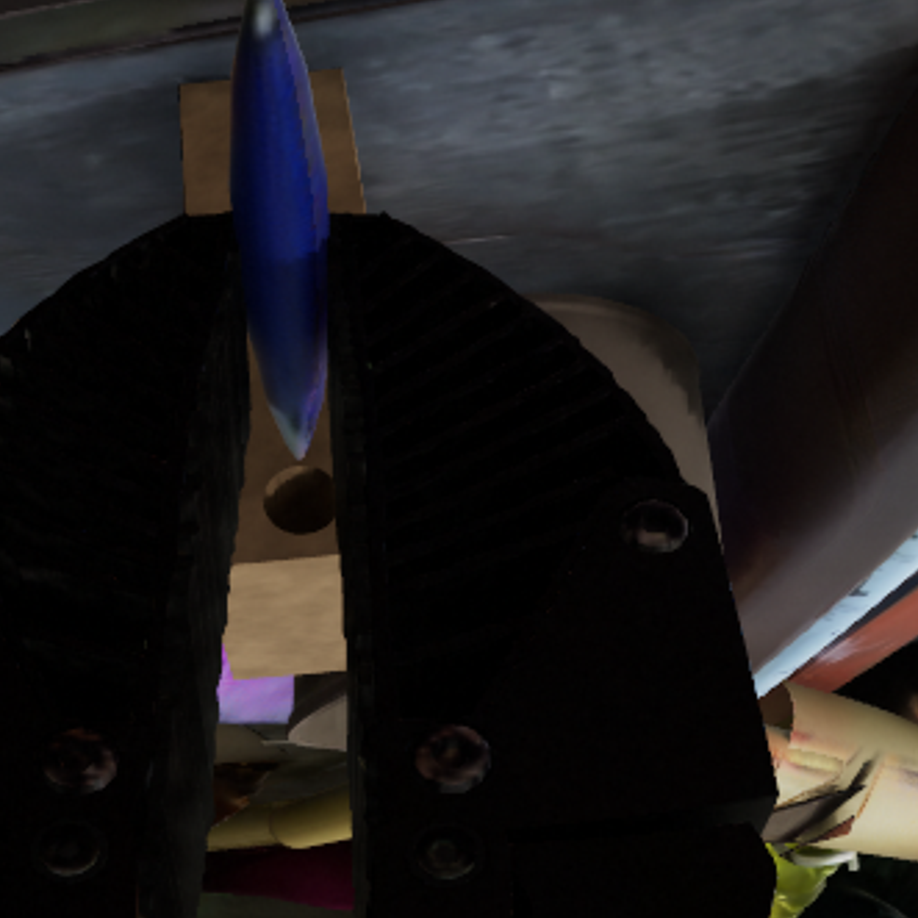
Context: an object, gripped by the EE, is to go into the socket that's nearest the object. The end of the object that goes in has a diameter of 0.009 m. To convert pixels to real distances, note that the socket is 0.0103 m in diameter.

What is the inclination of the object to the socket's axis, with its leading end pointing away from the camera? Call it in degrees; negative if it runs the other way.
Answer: 1

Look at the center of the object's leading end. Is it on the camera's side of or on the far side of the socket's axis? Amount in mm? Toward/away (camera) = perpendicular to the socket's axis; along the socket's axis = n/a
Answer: Far side, 3.6 mm

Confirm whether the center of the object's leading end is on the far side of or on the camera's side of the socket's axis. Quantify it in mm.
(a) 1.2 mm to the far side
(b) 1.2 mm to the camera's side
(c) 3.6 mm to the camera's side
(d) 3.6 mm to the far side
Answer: d

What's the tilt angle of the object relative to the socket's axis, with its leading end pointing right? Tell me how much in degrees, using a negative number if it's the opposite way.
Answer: 0
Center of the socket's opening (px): (301, 499)
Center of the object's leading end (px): (299, 455)
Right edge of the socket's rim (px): (340, 496)
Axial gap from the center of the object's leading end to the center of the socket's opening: 6.4 mm
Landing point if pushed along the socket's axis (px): (300, 475)
